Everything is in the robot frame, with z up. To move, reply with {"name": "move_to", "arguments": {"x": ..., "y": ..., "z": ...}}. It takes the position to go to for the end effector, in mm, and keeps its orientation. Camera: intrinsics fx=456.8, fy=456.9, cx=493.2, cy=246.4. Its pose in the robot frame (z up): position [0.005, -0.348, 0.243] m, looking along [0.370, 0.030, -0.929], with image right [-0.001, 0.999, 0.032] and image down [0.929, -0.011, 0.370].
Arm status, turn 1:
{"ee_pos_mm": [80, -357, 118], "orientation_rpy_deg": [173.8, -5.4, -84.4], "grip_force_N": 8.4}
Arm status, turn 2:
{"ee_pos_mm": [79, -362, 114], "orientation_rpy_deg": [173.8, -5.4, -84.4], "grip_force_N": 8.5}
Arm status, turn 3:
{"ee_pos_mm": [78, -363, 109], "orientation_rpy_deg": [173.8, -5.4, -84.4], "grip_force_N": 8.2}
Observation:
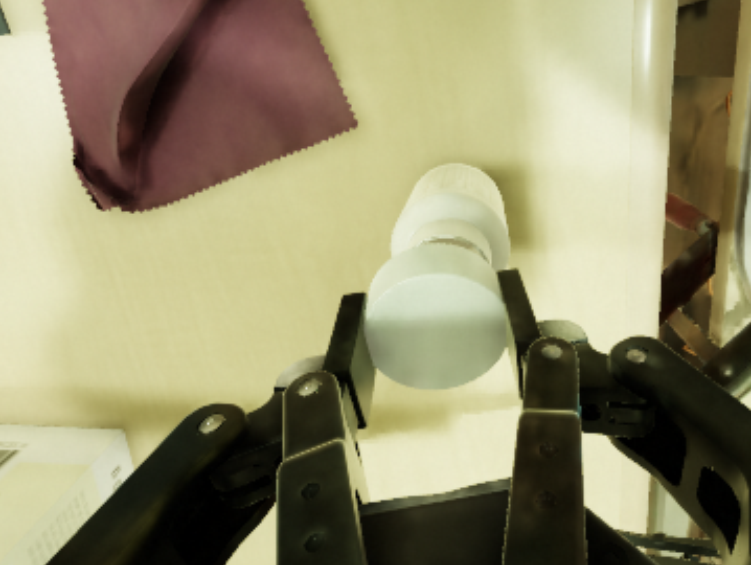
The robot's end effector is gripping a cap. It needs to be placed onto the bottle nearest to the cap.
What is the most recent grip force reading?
8.2 N

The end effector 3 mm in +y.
{"name": "move_to", "arguments": {"x": 78, "y": -360, "z": 109}}

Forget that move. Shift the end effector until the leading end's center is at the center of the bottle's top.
{"name": "move_to", "arguments": {"x": 78, "y": -361, "z": 90}}
